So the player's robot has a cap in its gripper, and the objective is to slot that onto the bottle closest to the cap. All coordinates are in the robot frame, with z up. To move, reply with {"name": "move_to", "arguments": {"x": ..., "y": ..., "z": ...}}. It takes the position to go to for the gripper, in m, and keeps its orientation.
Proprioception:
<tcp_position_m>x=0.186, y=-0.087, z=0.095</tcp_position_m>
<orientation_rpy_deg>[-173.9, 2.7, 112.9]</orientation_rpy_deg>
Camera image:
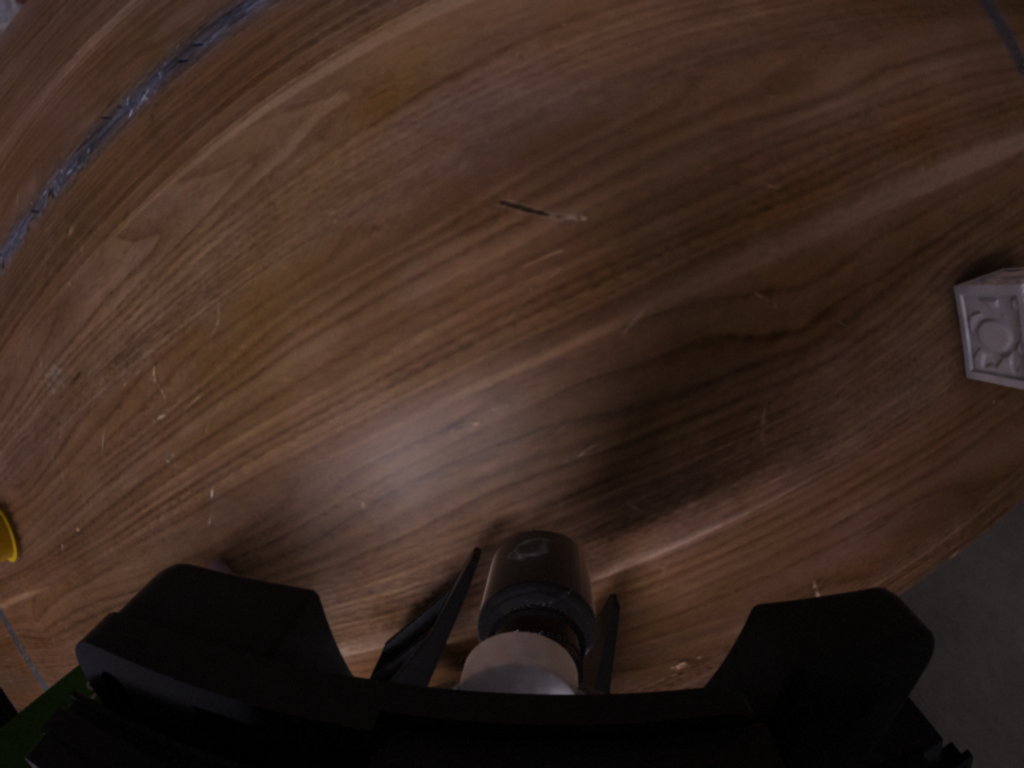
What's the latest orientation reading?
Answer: [-173.9, 2.7, 112.9]

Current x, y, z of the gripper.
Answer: x=0.186, y=-0.087, z=0.095

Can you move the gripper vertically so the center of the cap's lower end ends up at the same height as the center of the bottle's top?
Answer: {"name": "move_to", "arguments": {"x": 0.186, "y": -0.087, "z": 0.091}}
